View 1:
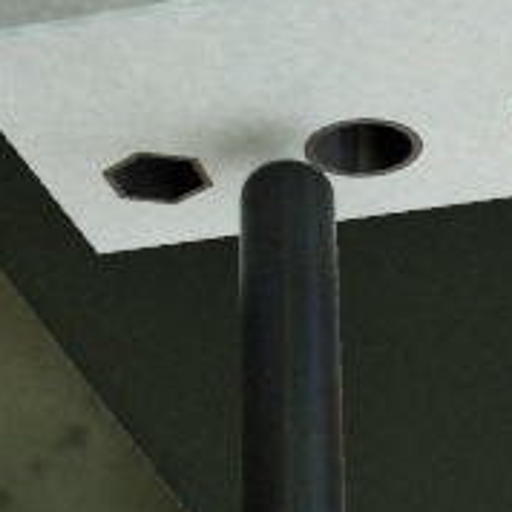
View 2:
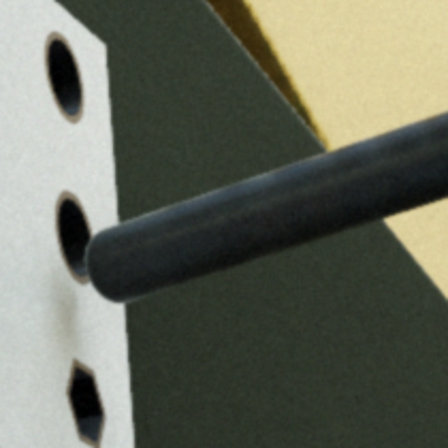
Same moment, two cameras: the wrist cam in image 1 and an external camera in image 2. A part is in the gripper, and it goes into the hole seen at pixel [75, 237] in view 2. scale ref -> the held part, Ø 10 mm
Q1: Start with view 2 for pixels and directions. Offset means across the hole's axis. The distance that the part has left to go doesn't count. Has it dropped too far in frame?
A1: Yes

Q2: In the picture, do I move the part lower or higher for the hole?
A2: Move it higher in the picture.

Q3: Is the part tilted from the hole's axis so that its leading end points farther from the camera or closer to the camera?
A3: farther

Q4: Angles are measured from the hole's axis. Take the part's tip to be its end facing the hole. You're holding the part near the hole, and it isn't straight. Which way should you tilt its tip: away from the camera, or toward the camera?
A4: toward

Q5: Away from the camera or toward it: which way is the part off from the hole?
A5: toward

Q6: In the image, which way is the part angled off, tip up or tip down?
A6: Tip down

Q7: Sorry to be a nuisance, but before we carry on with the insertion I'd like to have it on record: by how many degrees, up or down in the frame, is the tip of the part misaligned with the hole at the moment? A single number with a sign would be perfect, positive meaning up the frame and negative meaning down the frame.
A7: -6°

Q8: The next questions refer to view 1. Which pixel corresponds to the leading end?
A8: (287, 177)

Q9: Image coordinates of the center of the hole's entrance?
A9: (363, 148)

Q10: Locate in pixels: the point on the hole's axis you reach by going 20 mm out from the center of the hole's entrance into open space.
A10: (369, 317)

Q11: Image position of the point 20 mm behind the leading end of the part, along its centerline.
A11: (289, 334)

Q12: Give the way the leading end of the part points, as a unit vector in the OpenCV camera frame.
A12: [-0.02, -0.84, 0.54]

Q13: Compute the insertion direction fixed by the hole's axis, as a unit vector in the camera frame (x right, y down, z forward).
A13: [-0.02, -0.92, 0.39]

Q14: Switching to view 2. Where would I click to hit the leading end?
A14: (97, 271)

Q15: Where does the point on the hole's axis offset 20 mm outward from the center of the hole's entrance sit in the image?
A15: (215, 206)

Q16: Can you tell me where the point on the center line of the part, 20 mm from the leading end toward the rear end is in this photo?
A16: (228, 228)

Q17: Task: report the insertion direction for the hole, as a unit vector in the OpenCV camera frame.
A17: [-0.91, 0.19, 0.36]

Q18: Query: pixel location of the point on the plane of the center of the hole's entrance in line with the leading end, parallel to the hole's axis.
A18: (63, 279)

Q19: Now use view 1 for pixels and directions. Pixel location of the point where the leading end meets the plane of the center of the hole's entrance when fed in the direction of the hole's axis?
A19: (286, 137)
